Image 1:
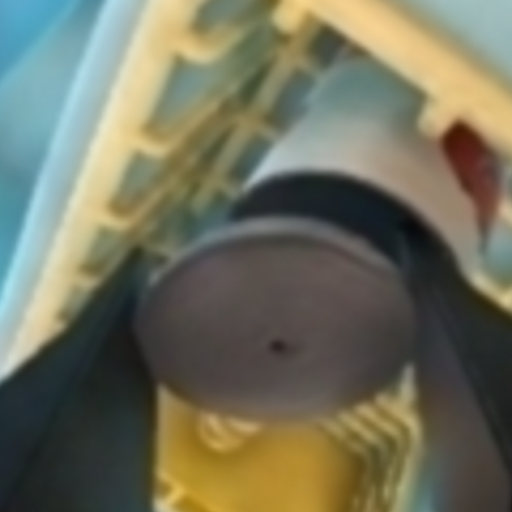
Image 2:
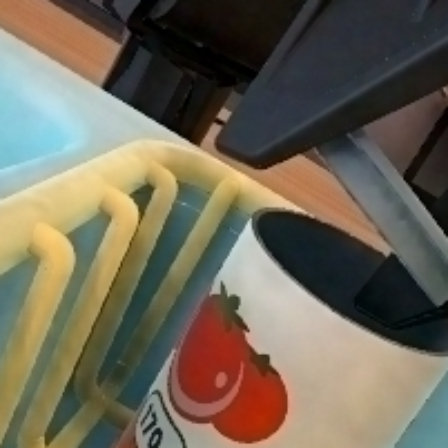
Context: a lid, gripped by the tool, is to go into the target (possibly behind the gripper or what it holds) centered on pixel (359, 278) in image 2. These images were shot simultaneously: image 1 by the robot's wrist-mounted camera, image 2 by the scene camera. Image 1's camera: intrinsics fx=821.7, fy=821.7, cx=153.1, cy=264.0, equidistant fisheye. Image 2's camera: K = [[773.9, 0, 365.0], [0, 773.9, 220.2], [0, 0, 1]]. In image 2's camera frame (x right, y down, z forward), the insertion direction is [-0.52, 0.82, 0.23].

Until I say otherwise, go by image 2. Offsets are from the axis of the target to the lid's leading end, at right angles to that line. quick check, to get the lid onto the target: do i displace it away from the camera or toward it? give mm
away from the camera, 4.2 mm
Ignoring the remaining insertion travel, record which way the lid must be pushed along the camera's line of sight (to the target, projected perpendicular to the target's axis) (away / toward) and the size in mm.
Away, 4.2 mm
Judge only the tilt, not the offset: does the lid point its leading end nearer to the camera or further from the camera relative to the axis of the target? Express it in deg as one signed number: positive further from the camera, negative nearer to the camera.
-14
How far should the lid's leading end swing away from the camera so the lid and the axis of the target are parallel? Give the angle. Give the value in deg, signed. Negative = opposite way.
14
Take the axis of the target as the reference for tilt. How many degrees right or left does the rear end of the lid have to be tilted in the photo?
20° left.
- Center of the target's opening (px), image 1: (341, 274)
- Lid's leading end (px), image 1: (277, 310)
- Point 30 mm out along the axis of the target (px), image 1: (272, 404)
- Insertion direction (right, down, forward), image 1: [0.48, -0.64, 0.60]
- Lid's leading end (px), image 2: (362, 211)
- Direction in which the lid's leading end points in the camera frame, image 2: [-0.79, 0.61, 0.00]
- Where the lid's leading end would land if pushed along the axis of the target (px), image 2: (327, 266)
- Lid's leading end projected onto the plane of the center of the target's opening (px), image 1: (302, 264)
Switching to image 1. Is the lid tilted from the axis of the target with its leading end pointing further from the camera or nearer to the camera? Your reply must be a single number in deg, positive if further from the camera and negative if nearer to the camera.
8
